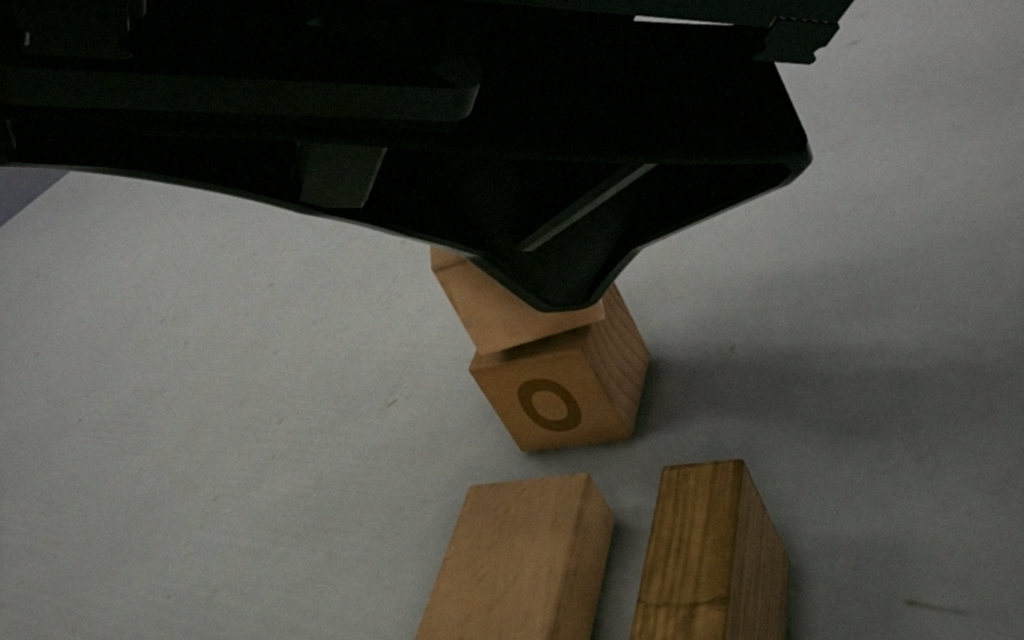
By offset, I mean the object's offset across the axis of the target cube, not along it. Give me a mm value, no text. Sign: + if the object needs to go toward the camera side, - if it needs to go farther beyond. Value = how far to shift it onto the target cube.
1
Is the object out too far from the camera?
Yes
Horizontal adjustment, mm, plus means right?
-2 mm
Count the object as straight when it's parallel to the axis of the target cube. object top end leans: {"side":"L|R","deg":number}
{"side":"R","deg":3}
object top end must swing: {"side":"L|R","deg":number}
{"side":"L","deg":3}
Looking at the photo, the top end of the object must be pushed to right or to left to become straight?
left
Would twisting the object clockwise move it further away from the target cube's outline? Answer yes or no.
No
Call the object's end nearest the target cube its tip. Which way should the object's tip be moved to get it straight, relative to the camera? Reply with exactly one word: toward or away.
toward
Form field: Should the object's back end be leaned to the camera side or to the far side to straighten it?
The back end should be leaned 13° to the far side.
